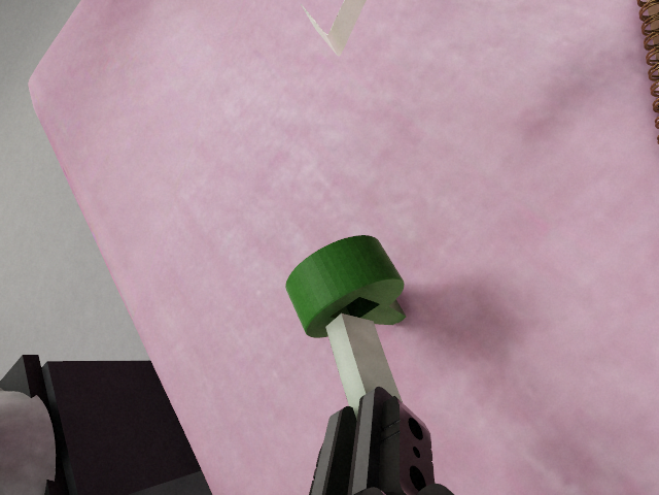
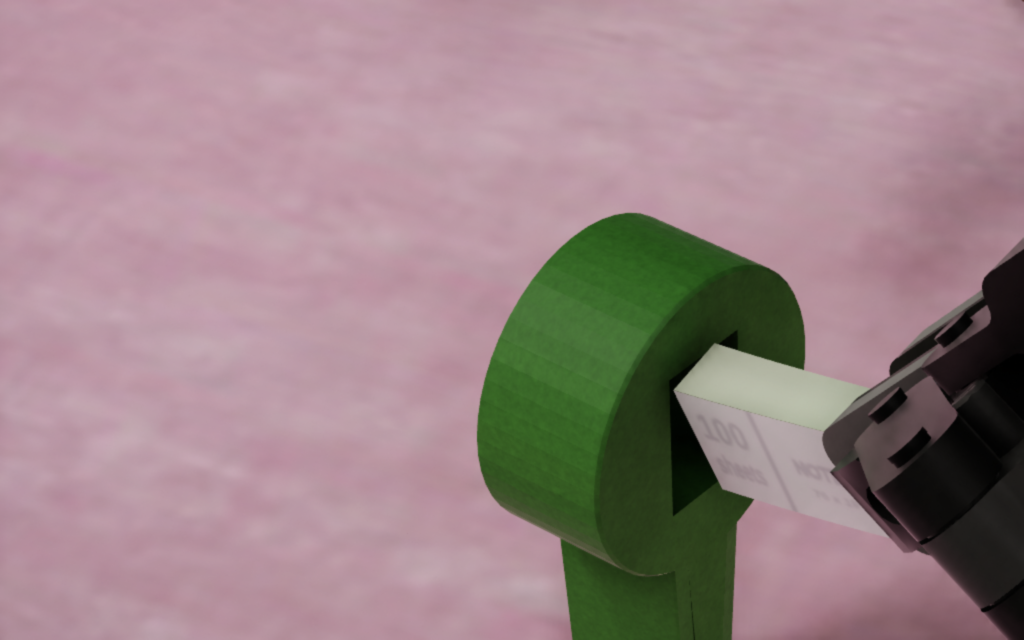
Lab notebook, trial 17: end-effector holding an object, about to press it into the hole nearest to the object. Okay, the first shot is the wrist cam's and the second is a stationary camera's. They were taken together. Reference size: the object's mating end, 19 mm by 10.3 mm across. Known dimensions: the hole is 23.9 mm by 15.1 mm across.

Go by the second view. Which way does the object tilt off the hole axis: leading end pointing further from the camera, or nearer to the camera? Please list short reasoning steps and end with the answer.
If it were straight, the object would be seen about 60° from end-on
It's seen about 49° from end-on
Its tail end leans 60 - 49 = 11° nearer to the camera, so its leading end points further from the camera
Answer: Further
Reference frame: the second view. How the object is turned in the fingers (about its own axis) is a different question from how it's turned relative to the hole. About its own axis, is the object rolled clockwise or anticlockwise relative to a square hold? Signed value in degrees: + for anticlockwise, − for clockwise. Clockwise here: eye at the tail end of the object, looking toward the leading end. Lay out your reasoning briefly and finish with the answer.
Across its leading end, its midline runs from (697, 440) to (738, 393)
Square in the fingers, that would run from (696, 438) to (739, 395)
So it's rolled about 5° anticlockwise
Answer: 5
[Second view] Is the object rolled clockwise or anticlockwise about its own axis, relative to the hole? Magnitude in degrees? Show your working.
Across its leading end, its midline runs from (697, 440) to (738, 393)
Matched to the hole, that would run from (695, 433) to (741, 400)
So it's rolled about 14° anticlockwise
Answer: Anticlockwise, 14°
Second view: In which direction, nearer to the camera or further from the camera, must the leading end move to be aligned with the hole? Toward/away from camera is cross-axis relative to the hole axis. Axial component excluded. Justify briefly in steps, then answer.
The second view: leading end at (718, 416), hole at (705, 423)
The first view: leading end at (350, 323), hole at (356, 310)
Let g be the gap along the axis, d the offset away from the second view's camera, and s the offset downward in the second view
s ≈ -1.6 mm
In the second view it looks 1.3 mm out along the axis: 0.86 g + 0.51 d = 1.3
In the first view it looks -4.9 mm across the axis (right is positive): 0.9 d - 0.45 s = -4.9
Solving: g = 5.2 mm, d = -6.2 mm
Answer: Further
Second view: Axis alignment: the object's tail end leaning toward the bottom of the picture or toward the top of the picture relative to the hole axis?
Up
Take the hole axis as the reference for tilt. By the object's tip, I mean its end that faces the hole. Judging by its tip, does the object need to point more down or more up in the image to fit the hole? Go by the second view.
up
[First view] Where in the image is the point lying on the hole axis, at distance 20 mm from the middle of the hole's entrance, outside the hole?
(378, 352)
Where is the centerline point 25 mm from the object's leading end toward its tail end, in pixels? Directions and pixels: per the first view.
(370, 381)
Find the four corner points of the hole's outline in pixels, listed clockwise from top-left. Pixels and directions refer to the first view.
(329, 316), (359, 296), (380, 304), (353, 321)
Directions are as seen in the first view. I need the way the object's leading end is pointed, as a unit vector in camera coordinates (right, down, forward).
[-0.28, -0.72, 0.63]
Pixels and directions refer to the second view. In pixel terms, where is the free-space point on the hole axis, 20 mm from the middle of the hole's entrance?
(818, 477)
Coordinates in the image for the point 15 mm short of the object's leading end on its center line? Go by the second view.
(799, 437)
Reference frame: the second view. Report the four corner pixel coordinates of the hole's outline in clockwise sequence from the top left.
(669, 380), (737, 329), (739, 464), (672, 516)
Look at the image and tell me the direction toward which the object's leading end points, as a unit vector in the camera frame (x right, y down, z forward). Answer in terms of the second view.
[-0.70, -0.17, 0.69]
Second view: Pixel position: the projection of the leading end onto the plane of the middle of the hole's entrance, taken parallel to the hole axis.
(689, 403)
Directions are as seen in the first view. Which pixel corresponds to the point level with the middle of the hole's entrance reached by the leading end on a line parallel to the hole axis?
(344, 313)
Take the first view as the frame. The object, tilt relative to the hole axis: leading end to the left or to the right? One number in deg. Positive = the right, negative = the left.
6
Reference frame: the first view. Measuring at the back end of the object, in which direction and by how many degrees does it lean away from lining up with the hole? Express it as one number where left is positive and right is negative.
+6°
